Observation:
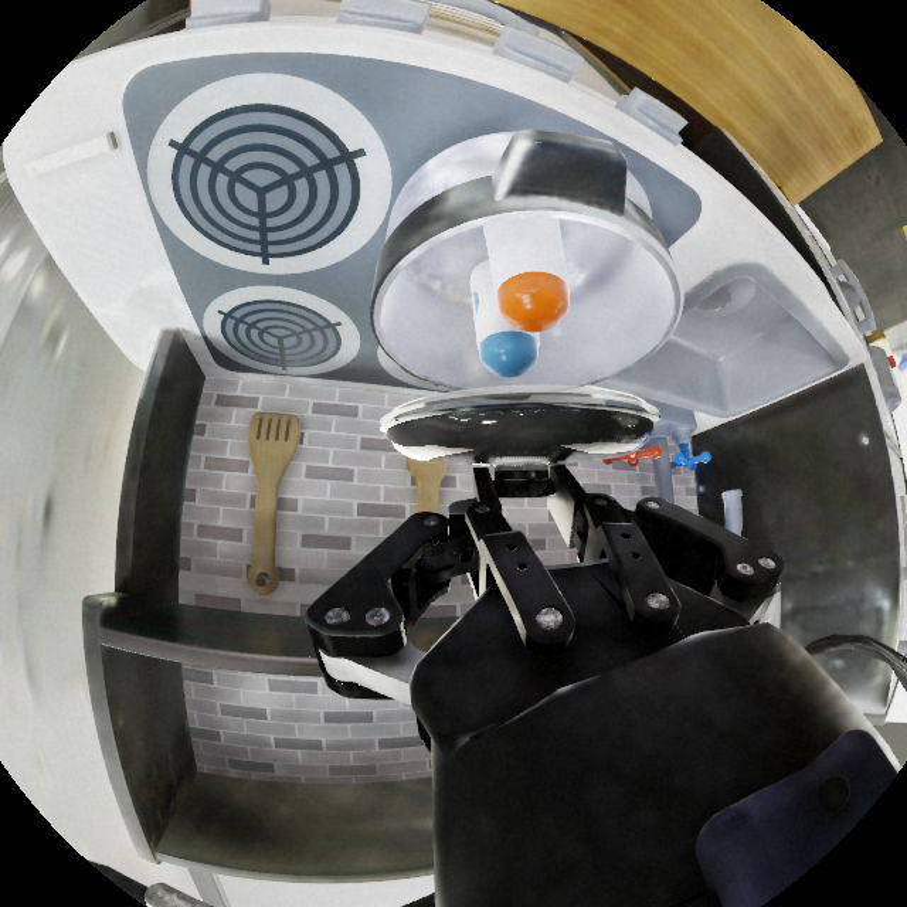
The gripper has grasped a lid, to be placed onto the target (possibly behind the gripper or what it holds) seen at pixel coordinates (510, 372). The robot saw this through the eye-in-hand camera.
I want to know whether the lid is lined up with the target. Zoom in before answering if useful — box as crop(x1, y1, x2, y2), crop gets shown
crop(310, 260, 740, 690)
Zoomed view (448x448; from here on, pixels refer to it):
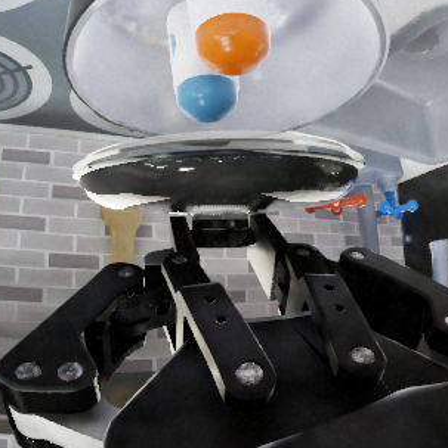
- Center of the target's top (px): (208, 117)
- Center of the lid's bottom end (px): (218, 164)
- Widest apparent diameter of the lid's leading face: 269 px
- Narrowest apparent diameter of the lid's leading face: 50 px
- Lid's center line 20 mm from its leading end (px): (219, 211)
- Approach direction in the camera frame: [0.00, -0.96, 0.27]
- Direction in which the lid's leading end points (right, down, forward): [-0.01, -1.00, 0.08]
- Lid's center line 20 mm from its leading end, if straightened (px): (221, 209)
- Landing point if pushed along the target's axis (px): (215, 119)
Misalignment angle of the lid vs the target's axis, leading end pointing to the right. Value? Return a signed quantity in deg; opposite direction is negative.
1
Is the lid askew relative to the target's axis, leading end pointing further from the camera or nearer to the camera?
Nearer
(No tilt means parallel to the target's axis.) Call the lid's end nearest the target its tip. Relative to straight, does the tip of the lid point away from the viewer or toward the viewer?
toward
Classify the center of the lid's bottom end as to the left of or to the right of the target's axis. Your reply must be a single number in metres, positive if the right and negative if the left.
0.0028
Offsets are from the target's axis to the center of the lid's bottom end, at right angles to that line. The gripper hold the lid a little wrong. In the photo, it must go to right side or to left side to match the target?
Left side
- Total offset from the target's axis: 0.0034 m
